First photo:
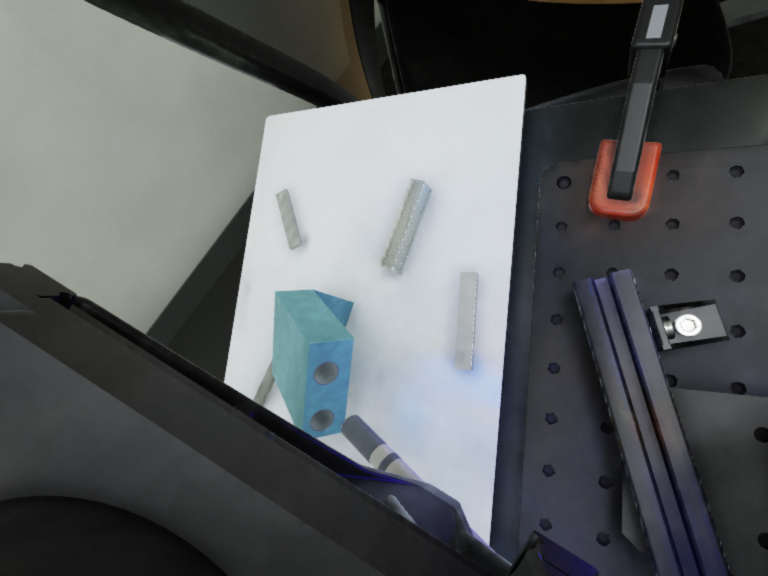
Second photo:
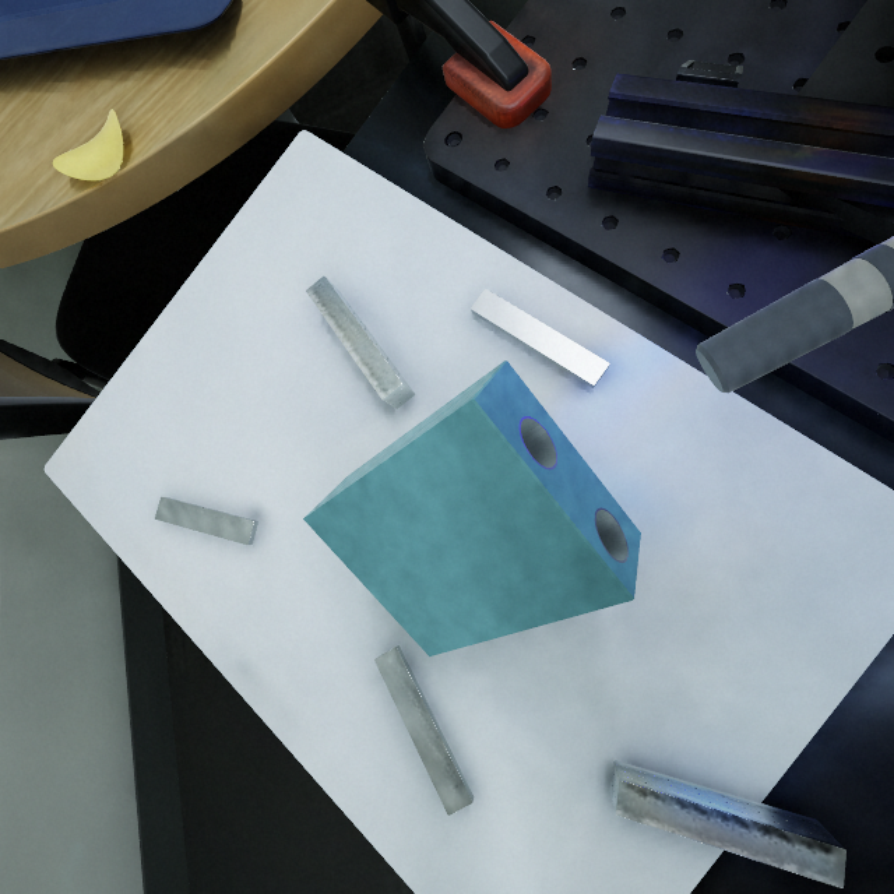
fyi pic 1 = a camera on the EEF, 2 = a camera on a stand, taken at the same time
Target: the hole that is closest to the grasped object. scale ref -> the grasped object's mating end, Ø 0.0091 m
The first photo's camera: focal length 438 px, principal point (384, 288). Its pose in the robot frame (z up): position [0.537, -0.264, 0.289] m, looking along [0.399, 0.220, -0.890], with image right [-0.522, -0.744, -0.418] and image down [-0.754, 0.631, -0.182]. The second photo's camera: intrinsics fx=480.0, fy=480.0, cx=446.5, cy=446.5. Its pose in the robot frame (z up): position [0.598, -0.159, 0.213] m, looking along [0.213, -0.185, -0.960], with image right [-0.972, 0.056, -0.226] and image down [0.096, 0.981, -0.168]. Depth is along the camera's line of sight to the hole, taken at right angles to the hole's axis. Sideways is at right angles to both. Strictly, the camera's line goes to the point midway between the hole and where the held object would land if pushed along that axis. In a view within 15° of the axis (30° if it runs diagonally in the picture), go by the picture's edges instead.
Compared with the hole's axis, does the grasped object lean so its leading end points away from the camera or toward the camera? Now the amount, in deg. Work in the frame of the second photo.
toward, 16°
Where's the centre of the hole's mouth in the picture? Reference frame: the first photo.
(326, 373)
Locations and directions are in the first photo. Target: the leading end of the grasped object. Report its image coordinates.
(349, 423)
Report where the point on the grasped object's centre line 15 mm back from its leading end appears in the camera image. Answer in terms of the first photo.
(373, 448)
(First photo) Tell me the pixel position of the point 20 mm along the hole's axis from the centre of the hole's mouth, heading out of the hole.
(342, 398)
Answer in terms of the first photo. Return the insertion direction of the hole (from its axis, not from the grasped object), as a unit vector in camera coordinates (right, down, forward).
[-0.44, -0.35, 0.83]
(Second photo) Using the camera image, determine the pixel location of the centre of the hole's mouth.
(538, 442)
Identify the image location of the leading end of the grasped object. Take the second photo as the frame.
(709, 371)
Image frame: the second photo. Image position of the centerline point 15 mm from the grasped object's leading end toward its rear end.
(808, 317)
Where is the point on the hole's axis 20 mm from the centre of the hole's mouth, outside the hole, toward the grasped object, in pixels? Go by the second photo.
(627, 392)
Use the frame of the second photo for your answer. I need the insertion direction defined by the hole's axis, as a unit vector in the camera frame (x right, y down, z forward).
[-0.67, 0.44, 0.59]
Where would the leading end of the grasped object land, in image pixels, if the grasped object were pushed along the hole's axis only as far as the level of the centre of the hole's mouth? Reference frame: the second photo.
(546, 457)
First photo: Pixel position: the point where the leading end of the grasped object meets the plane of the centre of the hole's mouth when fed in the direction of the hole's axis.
(322, 379)
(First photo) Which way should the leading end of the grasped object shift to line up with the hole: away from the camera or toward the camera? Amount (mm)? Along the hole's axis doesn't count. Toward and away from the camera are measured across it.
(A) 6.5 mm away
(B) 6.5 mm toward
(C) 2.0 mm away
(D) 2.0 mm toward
D
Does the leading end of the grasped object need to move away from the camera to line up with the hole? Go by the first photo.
no
